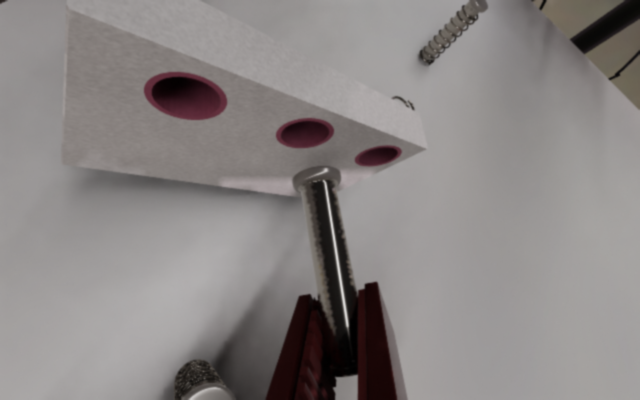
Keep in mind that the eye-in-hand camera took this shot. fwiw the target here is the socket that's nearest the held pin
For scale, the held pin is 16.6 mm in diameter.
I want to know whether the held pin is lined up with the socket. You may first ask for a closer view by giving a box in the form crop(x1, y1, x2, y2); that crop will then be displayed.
crop(180, 90, 470, 380)
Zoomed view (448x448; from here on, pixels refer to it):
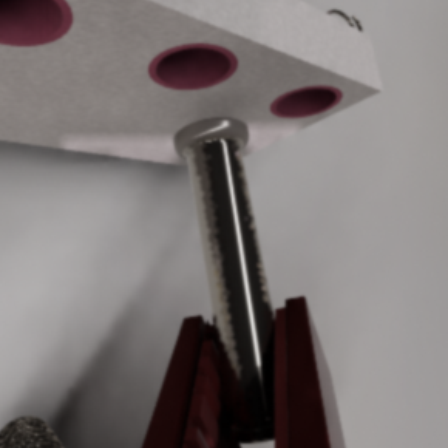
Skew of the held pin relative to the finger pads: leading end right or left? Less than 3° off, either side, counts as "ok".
ok
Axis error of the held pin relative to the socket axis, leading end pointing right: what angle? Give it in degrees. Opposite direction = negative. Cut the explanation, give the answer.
-3
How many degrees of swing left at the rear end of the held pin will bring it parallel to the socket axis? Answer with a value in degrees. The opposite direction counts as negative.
3
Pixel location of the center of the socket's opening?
(193, 68)
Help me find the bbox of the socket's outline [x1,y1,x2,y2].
[155, 47, 230, 86]
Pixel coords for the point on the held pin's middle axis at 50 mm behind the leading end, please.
(254, 377)
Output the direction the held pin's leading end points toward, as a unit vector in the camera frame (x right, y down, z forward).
[-0.17, -0.94, 0.31]
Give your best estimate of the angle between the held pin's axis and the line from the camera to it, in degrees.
67°
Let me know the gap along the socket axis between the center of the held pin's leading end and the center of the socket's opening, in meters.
0.016 m
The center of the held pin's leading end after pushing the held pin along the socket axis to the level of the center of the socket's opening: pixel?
(202, 67)
